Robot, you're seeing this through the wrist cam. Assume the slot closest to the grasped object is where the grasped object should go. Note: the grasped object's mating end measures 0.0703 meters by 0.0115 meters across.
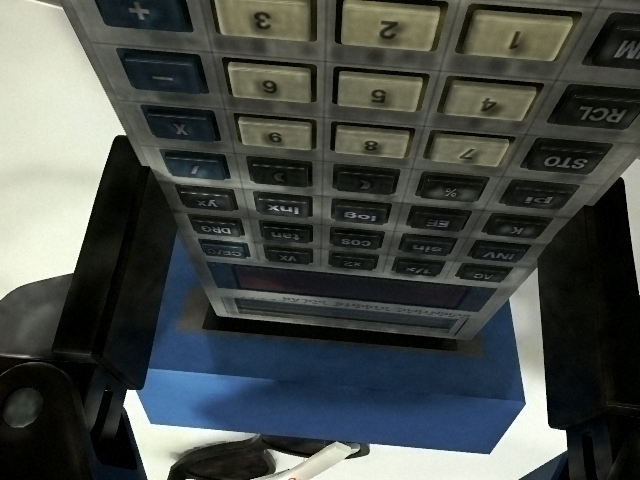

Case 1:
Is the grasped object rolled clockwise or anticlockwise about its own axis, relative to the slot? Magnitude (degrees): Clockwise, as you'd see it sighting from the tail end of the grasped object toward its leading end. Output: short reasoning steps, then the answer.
Across its leading end, its midline runs from x=220, y=297 to x=470, y=321
Matched to the slot, that would run from x=219, y=299 to x=470, y=319
So it's rolled about 1° clockwise
Final answer: 1° clockwise

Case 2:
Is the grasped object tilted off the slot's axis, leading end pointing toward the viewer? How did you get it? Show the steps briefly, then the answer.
Leading end at x=344, y=309
50 mm back along its center line: x=355, y=232
If it were straight, that would be at x=361, y=181
The difference has a component of 46.0 px toward the viewer
At about 3.48 px/mm, that's 46.0 / 3.48 = 13.2 mm
Its tail end leans asin(13.2 / 50) = 15° that way, so its leading end points away from the viewer
Final answer: No

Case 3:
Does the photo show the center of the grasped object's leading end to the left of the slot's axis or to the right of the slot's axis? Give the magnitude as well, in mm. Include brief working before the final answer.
Leading end at x=344, y=309, slot at x=330, y=320
Gap along the axis ≈ 6.4 mm
Pushed straight in, it lands at x=342, y=321
Its miss has a component of 12.1 px to the right
Scale that way ≈ 3.48 px/mm
Offset = 12.1 / 3.48 = 3.5 mm
Final answer: 3.5 mm right
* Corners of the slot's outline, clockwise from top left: x=211, y=290, x=453, y=311, x=457, y=351, x=202, y=329
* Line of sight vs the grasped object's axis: 18°
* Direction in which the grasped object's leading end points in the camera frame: [-0.01, 0.42, 0.91]
